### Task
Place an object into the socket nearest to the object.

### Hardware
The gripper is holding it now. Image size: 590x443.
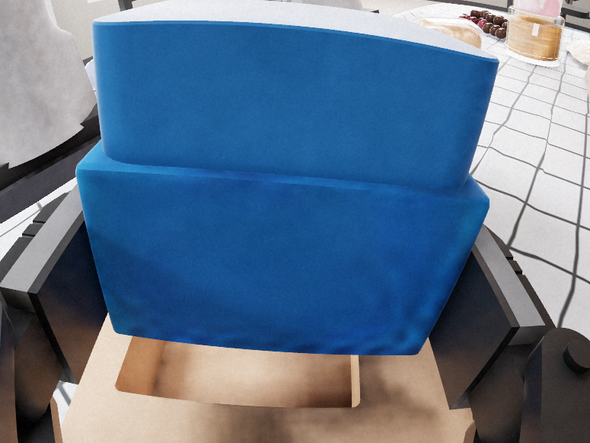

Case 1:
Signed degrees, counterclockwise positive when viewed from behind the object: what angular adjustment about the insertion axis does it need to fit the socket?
-3

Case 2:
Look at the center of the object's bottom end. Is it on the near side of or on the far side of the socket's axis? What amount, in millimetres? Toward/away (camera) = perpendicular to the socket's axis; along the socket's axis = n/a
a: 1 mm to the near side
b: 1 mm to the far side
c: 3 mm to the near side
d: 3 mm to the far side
c

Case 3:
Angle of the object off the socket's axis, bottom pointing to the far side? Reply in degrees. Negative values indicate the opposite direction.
-3

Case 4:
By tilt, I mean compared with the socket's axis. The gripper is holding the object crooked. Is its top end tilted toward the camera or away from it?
away
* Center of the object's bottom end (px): (272,249)
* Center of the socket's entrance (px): (245,304)
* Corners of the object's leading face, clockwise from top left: (176,179), (370,195), (421,355), (110,333)
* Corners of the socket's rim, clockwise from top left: (171,234), (348,230), (360,407), (113,390)
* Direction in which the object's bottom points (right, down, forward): [-0.05, 0.83, 0.56]
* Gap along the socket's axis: 23 mm
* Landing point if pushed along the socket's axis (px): (279,305)
